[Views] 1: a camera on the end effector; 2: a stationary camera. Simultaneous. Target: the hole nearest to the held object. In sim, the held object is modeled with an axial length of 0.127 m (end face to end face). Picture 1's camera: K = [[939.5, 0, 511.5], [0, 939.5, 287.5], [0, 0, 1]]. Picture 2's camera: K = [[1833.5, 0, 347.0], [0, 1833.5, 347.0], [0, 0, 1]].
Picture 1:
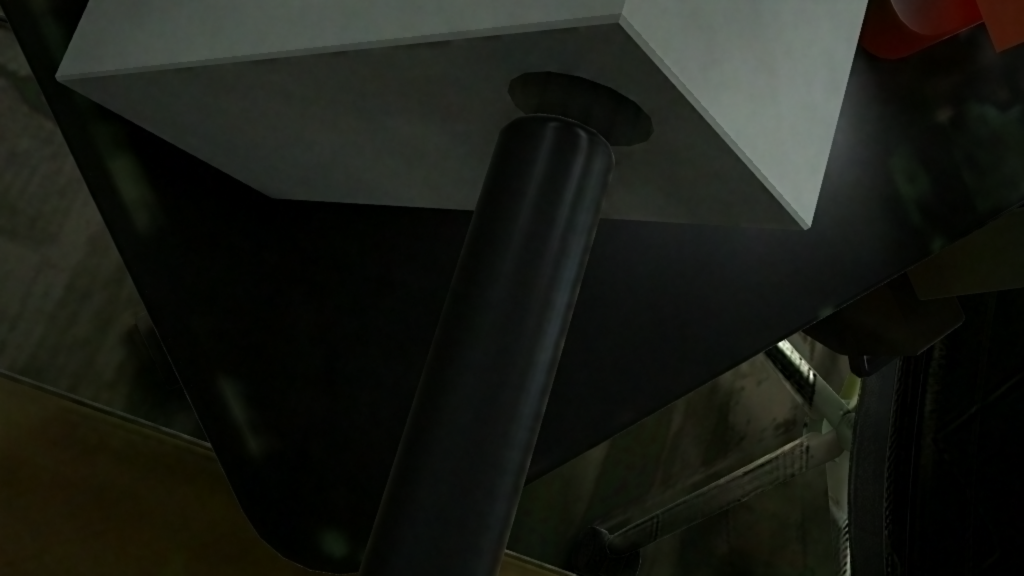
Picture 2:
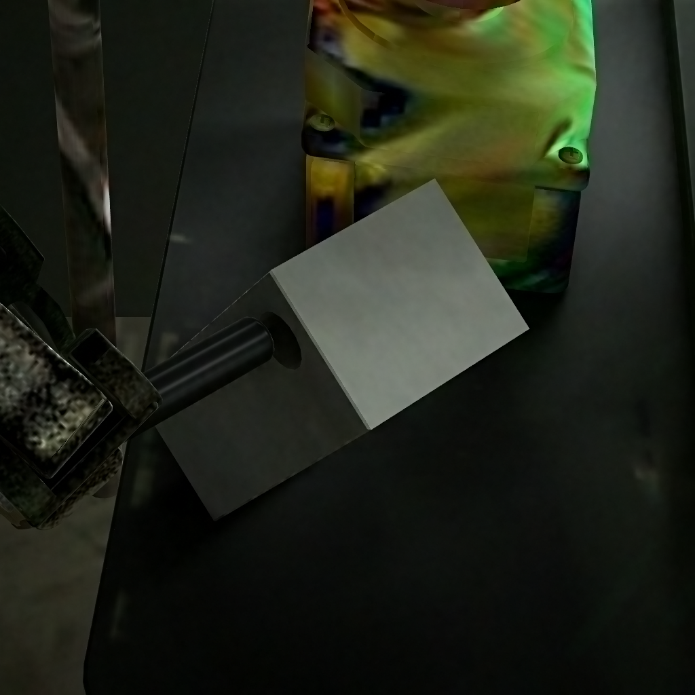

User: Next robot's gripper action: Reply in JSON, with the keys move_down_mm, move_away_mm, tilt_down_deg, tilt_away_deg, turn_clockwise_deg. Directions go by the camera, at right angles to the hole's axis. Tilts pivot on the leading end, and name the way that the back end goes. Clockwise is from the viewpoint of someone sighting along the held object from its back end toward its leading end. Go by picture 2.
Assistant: {"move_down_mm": 2.8, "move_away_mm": 1.0, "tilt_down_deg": 1, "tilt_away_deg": 2, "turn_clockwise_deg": 0}
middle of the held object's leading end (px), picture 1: (561, 134)
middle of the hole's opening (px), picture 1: (580, 111)
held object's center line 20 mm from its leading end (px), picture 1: (498, 346)
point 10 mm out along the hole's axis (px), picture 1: (548, 209)
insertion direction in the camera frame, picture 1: [0.30, -0.93, 0.21]
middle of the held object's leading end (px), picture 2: (261, 336)
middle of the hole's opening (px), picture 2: (280, 340)
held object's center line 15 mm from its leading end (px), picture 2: (207, 366)
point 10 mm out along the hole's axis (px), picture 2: (244, 361)
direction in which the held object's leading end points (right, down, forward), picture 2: [0.74, -0.43, 0.52]
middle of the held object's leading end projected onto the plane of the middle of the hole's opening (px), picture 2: (275, 328)
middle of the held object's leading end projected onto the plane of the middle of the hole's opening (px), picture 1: (574, 95)
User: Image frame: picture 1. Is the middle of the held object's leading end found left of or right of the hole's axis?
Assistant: left
